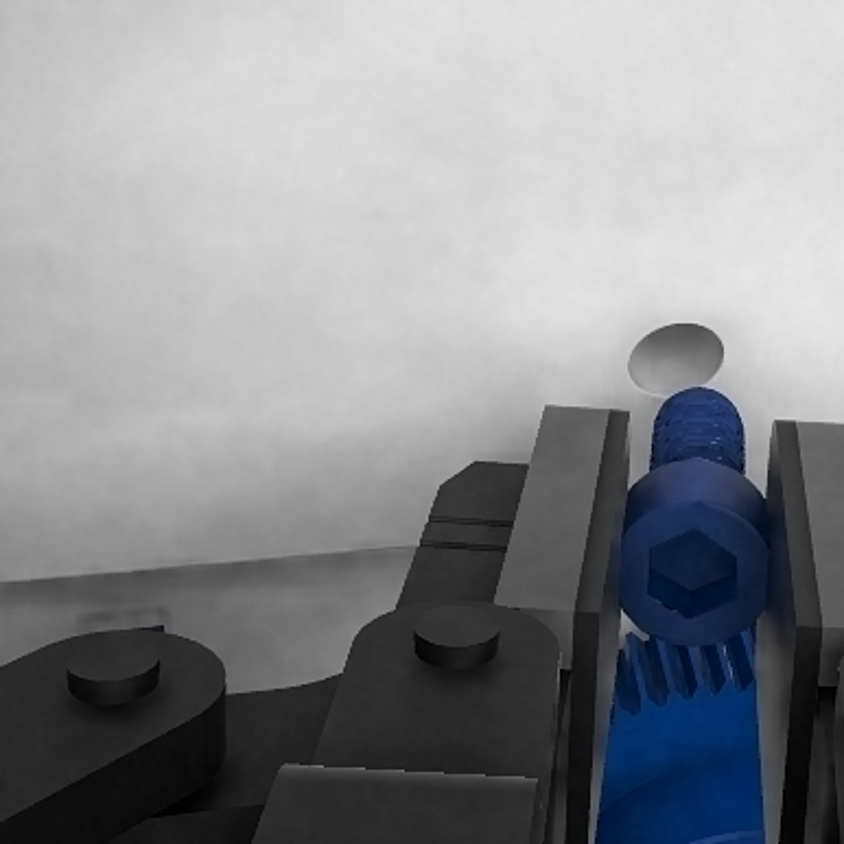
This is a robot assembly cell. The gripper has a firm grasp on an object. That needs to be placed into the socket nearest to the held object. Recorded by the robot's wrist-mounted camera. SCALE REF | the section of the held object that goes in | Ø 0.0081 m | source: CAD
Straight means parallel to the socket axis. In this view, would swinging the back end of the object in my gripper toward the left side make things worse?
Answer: Yes

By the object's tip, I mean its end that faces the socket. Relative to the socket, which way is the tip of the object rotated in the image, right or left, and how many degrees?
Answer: Right, 8 degrees

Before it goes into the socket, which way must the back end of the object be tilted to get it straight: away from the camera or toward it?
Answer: The back end must be tilted 23° away from the camera.

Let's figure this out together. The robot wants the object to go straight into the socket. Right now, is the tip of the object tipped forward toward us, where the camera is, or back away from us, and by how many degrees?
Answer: Back away from us, 23 degrees.

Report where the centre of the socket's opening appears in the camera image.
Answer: (676, 361)

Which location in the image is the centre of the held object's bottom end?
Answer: (698, 429)

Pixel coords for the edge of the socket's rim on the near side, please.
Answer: (665, 327)

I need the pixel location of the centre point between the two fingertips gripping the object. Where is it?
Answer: (695, 566)

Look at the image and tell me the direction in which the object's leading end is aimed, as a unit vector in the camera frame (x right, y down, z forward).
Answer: [0.03, -0.32, 0.95]

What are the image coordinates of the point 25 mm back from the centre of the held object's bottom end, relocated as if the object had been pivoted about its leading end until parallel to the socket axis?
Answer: (764, 641)

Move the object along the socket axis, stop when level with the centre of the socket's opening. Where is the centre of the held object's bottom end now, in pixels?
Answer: (677, 358)

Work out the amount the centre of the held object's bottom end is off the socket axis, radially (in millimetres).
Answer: 0.3 mm
